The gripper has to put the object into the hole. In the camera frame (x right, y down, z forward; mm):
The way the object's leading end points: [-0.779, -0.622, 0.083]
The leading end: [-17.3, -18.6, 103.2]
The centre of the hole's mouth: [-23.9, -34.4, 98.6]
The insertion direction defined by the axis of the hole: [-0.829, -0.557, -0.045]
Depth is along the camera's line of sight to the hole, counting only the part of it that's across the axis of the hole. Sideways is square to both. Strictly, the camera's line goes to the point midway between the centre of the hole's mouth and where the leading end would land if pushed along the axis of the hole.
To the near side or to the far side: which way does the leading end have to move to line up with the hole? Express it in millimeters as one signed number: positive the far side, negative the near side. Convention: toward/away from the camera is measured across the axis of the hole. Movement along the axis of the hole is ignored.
-3.0
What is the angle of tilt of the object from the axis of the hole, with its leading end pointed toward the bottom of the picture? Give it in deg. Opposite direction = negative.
-3.9
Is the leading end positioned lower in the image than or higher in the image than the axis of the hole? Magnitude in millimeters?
lower, 9.8 mm
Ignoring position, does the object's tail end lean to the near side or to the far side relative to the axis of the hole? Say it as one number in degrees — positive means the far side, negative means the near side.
-7.8
